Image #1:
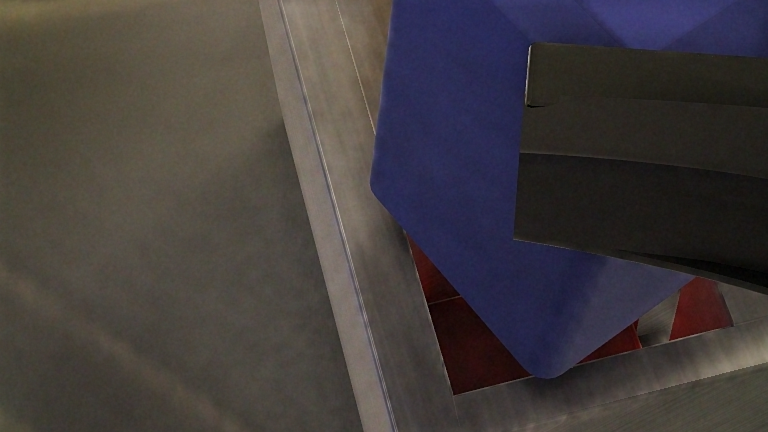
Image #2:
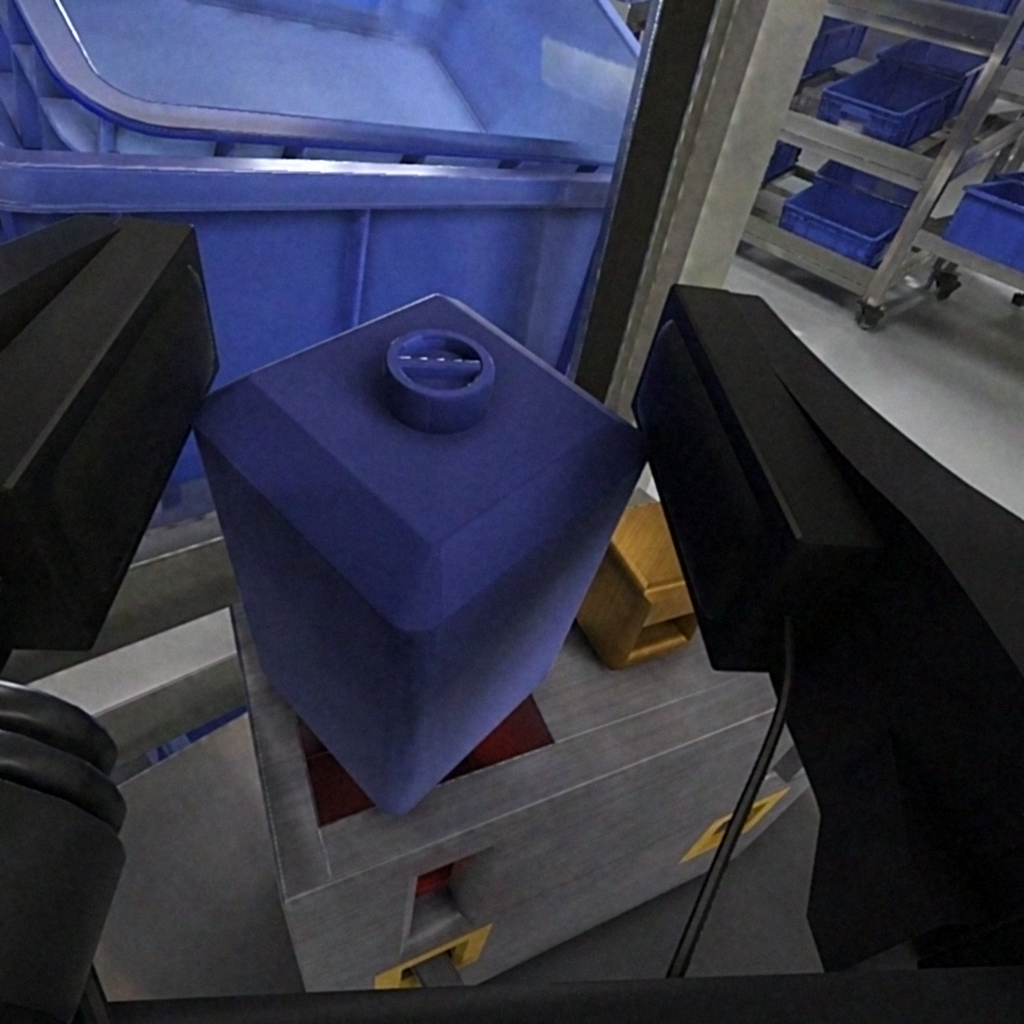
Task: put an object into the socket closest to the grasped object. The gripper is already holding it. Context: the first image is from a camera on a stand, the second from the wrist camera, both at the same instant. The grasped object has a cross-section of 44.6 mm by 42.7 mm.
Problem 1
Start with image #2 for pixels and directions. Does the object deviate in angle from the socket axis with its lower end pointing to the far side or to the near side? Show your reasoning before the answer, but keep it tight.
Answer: If it were straight, the object would be seen about 33° from end-on
It's seen about 26° from end-on
Its tail end leans 33 - 26 = 7° to the near side, so its lower end points to the far side
=> Far side

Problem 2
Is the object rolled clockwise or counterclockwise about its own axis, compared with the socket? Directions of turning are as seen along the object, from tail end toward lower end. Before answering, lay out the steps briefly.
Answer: Across its lower end, its midline runs from (343, 597) to (482, 740)
Matched to the socket, that would run from (381, 580) to (443, 764)
So it's rolled about 24° counterclockwise
=> Counterclockwise

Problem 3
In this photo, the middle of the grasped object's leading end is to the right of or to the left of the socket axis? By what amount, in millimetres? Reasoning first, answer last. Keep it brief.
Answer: Lower end at (409, 664), socket at (409, 683)
Gap along the axis ≈ 7.2 mm
Pushed straight in, it lands at (408, 684)
Its miss has a component of 1.2 px left
Scale that way ≈ 4.76 px/mm
Offset = 1.2 / 4.76 = 0.3 mm
=> Left, 0.3 mm

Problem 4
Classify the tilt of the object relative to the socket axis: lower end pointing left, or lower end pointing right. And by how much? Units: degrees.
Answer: Left, 1°
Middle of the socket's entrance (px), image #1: (549, 231)
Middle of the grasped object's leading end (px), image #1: (551, 211)
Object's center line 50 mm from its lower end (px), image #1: (614, 22)
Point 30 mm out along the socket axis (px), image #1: (556, 131)
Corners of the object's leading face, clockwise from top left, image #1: (358, 179), (560, 52), (744, 242), (541, 390)
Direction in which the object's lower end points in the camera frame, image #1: [-0.07, 0.49, 0.87]
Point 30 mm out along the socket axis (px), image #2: (416, 593)
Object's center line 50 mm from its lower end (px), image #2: (424, 512)
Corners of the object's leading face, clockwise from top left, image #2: (251, 660), (421, 543), (556, 668), (393, 826)
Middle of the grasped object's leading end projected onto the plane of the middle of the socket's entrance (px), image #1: (549, 233)
